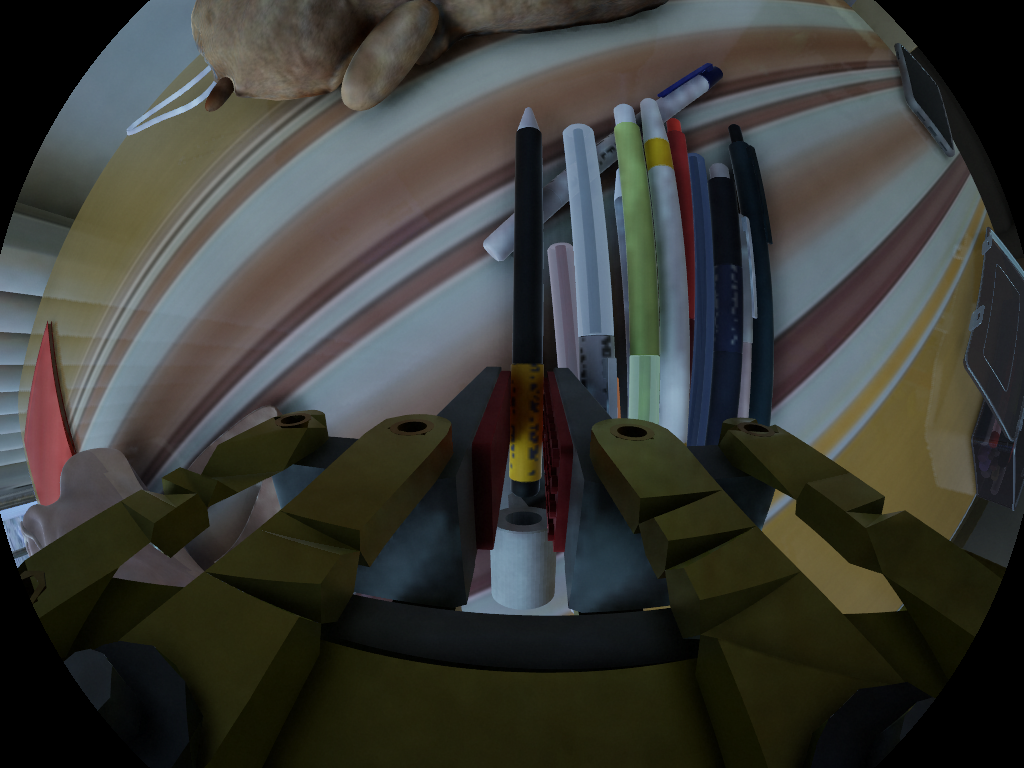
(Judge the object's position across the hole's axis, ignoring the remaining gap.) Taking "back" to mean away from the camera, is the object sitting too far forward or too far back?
too far back
